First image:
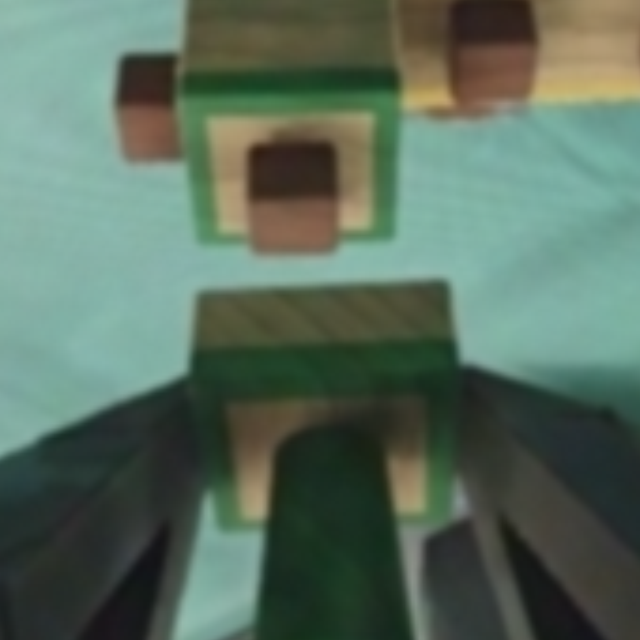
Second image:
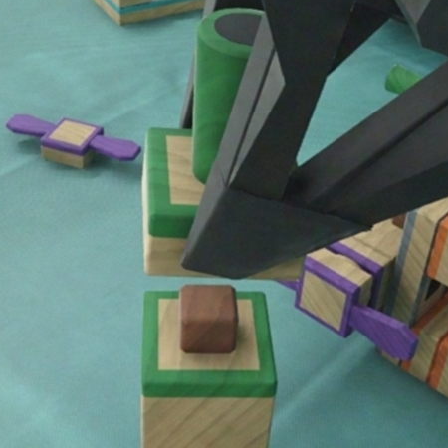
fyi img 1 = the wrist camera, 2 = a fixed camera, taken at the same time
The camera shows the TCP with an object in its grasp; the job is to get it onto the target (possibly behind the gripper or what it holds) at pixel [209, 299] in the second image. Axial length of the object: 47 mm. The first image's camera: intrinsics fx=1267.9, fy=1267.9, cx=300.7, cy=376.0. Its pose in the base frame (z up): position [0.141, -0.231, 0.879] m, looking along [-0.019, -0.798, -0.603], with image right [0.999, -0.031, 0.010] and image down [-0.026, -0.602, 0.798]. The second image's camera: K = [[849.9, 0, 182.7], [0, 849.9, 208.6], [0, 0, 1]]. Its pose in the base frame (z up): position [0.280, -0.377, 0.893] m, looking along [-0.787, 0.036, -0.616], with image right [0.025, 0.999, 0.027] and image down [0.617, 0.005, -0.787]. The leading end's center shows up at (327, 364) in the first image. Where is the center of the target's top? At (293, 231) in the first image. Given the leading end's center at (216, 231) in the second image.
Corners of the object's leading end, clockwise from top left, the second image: (141, 183), (278, 190), (301, 284), (144, 278)
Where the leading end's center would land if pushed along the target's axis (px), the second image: (211, 312)
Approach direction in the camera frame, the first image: [-0.01, -0.80, 0.60]
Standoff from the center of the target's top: 24 mm
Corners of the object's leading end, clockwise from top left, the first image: (192, 284), (451, 272), (445, 434), (220, 444)
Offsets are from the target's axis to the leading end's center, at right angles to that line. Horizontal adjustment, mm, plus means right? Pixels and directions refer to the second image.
-1 mm
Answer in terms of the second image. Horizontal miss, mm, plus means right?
1 mm
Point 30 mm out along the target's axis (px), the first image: (294, 401)
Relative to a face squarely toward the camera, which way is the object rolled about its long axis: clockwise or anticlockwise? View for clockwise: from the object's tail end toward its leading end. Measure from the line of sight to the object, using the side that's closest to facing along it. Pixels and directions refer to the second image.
Anticlockwise
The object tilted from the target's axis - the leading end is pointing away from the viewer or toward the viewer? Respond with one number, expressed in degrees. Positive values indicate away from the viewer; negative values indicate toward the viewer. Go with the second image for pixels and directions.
-1
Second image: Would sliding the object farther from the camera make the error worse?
No
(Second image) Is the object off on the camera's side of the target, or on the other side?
the camera's side
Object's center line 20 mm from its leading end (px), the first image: (330, 488)
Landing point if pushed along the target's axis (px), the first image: (323, 229)
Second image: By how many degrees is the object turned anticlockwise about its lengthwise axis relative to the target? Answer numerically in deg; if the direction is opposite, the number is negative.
2
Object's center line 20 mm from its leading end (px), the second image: (229, 153)
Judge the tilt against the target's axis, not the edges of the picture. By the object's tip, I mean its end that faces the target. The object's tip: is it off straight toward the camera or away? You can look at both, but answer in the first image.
Away, by 4°.
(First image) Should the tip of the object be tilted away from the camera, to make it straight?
No
